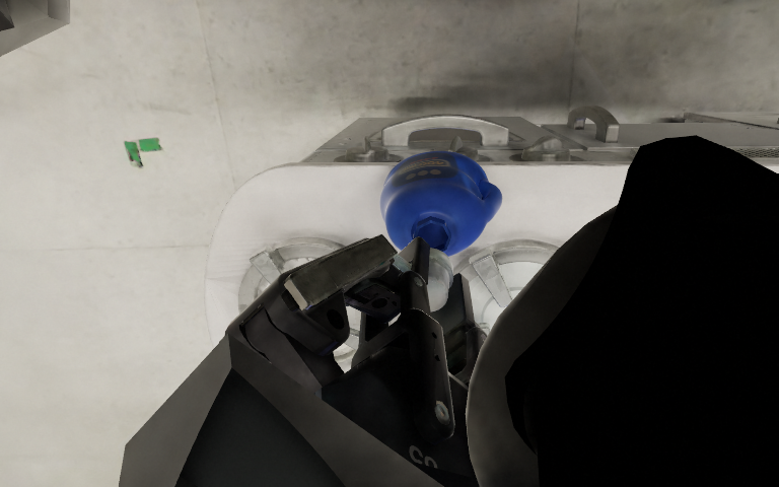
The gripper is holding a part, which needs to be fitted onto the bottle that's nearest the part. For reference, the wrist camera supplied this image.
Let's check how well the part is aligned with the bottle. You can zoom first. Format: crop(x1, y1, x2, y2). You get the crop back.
crop(390, 190, 520, 320)
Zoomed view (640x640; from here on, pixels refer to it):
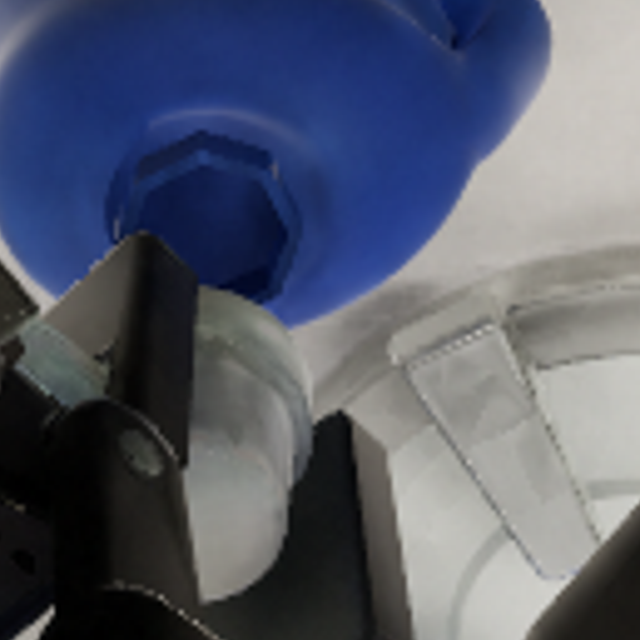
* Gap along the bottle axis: 11 mm
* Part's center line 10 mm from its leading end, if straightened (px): [190, 431]
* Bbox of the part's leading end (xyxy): [71, 282, 310, 485]
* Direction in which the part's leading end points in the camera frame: [0.10, -0.50, 0.86]
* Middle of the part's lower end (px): [190, 386]
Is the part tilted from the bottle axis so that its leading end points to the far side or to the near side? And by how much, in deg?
7° to the near side
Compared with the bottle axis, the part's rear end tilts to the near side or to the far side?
Far side
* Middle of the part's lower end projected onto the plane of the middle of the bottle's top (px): [189, 343]
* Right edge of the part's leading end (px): [312, 386]
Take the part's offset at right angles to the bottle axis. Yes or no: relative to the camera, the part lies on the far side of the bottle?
Yes
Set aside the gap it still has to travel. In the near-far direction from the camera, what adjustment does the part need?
Move it nearer the camera.
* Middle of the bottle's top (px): [208, 240]
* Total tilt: 8°
